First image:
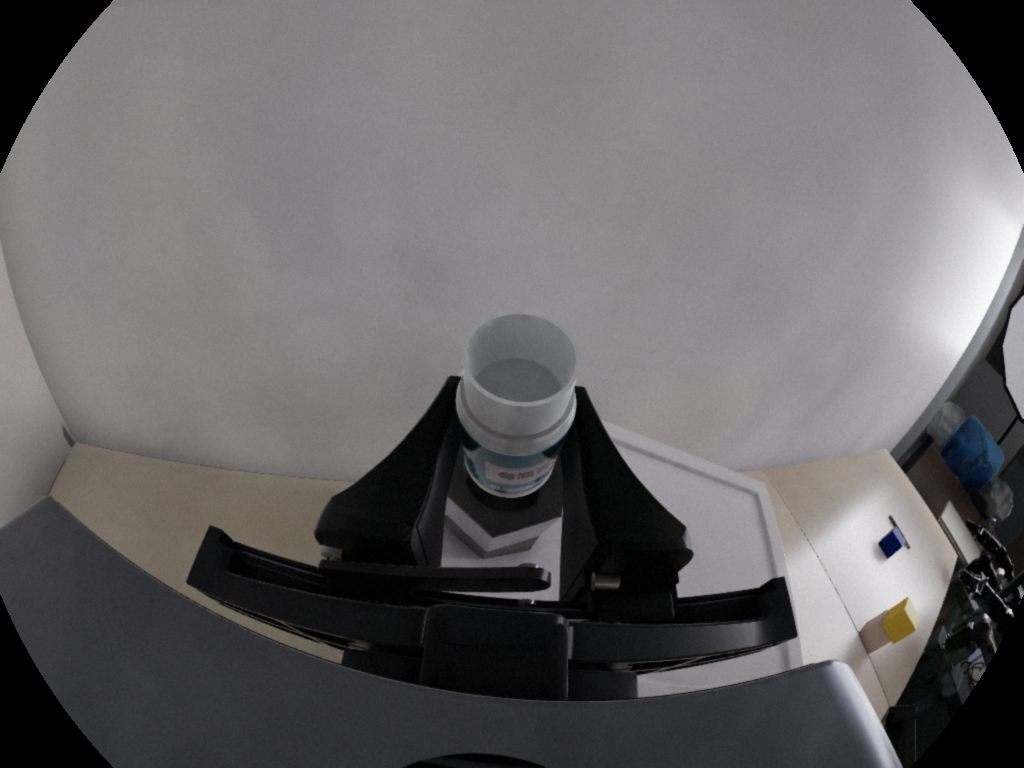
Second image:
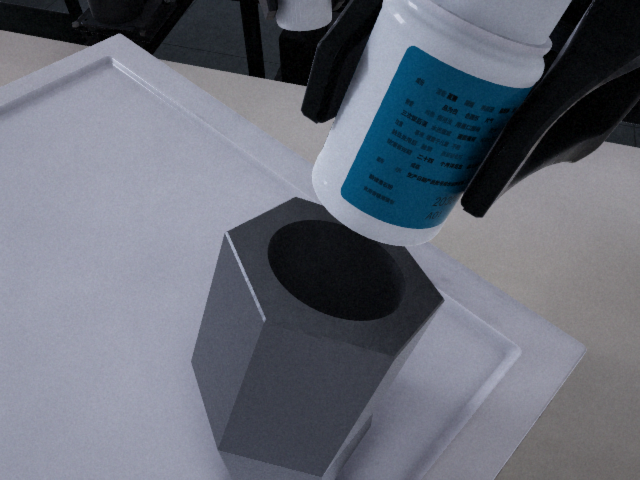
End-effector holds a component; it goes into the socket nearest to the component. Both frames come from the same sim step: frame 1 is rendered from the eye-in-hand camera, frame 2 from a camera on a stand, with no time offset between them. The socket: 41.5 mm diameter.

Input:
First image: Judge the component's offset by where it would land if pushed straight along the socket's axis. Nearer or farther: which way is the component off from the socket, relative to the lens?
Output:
Nearer
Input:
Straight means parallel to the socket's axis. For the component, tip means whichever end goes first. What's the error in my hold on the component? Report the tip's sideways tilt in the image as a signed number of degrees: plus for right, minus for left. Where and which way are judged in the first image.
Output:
3°
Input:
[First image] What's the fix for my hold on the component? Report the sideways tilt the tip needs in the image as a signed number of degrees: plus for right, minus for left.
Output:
-3°
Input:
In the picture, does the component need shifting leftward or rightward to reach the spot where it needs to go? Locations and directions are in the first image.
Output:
It needs shifting rightward.
